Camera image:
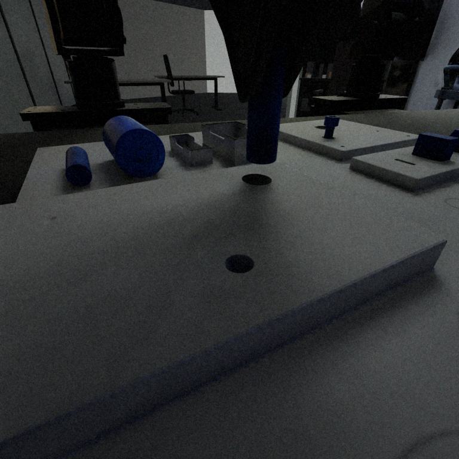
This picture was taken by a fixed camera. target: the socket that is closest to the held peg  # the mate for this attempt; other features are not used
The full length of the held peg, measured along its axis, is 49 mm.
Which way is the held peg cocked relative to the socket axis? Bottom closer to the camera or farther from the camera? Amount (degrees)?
0°
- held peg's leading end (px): (261, 160)
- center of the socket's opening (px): (257, 179)
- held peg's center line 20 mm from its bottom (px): (263, 119)
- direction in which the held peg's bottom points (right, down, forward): [0.00, 0.84, 0.54]
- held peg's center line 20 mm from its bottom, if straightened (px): (263, 119)
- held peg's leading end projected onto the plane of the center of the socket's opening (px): (259, 178)
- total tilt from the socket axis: 0°
